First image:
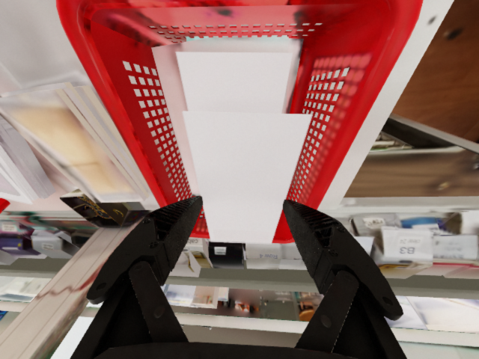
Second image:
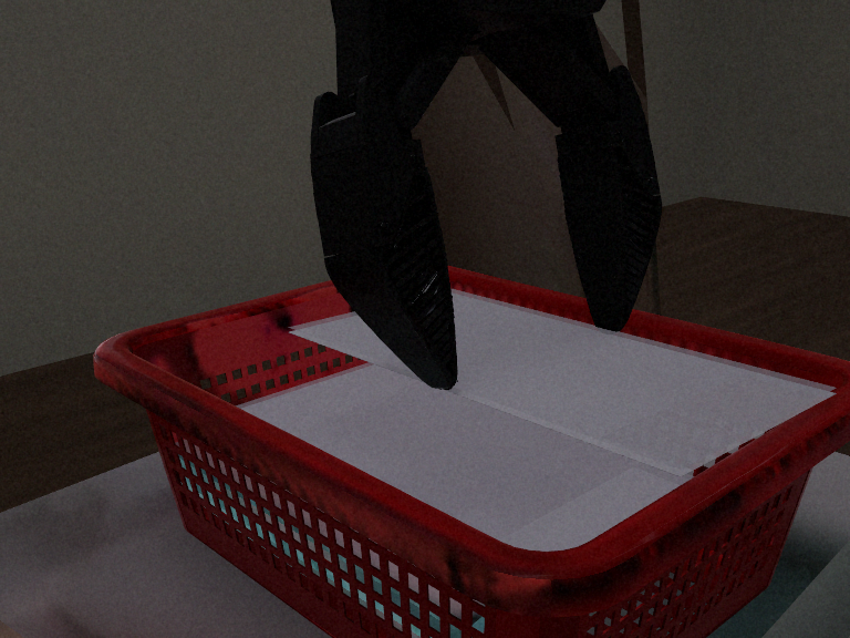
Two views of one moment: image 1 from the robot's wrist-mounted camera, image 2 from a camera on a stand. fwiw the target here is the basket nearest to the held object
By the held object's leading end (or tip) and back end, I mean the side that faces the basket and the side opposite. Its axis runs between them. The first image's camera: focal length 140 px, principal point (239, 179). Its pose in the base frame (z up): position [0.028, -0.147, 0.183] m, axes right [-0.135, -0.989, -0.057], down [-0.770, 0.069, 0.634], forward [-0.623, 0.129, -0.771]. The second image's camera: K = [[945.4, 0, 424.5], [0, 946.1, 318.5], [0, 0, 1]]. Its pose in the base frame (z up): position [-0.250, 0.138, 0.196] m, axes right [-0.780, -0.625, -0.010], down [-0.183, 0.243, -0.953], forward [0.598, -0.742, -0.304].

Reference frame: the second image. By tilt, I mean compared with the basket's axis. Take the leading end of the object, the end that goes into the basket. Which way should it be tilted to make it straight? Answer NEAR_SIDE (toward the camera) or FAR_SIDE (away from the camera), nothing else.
FAR_SIDE

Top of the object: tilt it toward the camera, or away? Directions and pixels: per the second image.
Toward

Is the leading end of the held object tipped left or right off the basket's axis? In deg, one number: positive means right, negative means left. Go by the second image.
-0.2

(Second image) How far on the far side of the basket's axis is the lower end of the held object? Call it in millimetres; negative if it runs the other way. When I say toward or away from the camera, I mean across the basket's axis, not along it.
-10.6

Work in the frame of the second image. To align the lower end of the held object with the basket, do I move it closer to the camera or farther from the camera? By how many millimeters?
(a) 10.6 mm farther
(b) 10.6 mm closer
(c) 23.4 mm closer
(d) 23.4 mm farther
a

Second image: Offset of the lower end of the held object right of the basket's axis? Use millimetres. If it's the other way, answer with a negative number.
+27.4

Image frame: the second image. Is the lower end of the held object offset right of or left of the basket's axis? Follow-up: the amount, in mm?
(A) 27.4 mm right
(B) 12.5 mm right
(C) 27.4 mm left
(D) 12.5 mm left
A
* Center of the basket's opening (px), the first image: (232, 177)
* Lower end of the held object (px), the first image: (242, 200)
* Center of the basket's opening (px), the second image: (458, 360)
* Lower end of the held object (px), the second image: (534, 360)
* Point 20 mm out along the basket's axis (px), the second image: (458, 307)
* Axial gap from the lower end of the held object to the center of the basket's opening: 4.4 mm
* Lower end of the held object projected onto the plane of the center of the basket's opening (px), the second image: (534, 371)
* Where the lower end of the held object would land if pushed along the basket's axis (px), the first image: (242, 197)
